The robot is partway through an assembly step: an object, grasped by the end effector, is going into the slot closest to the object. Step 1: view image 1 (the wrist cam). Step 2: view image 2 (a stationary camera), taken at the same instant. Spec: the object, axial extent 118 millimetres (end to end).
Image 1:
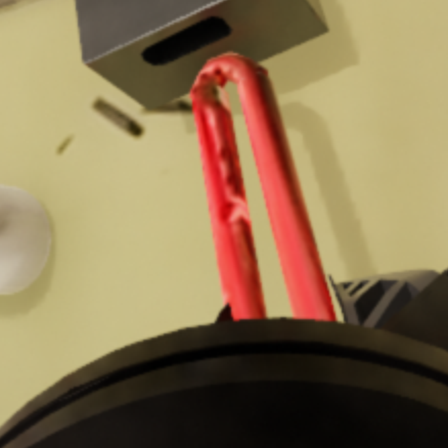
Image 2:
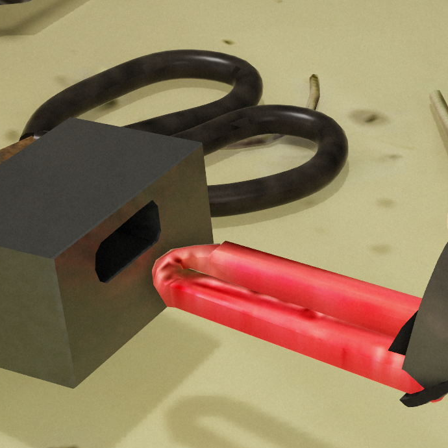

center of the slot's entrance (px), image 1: x=184, y=42
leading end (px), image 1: x=221, y=56
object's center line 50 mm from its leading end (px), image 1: x=259, y=240
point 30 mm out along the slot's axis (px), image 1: x=205, y=144
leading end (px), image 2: x=160, y=264
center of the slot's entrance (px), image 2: x=127, y=242
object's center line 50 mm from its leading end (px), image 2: x=354, y=328
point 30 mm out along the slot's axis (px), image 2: x=245, y=270
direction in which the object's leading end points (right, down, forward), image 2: [-0.84, -0.29, 0.46]
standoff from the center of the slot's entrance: 3 mm
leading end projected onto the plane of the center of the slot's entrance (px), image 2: x=148, y=261
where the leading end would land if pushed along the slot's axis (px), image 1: x=219, y=46
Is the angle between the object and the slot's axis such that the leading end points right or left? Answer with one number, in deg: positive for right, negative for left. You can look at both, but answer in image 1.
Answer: 1
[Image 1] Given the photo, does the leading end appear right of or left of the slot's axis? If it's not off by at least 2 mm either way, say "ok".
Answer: right
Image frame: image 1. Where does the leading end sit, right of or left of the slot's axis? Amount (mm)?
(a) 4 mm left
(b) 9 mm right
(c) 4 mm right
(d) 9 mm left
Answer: b
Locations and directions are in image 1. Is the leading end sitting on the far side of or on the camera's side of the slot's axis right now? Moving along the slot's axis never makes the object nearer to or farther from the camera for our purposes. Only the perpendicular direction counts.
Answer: far side
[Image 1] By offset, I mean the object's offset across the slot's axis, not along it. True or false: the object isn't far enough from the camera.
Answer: False
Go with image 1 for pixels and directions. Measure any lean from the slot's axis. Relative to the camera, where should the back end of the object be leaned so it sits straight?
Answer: Toward the camera
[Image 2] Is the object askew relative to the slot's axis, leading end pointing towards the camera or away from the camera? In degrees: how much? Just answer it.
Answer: 0 deg
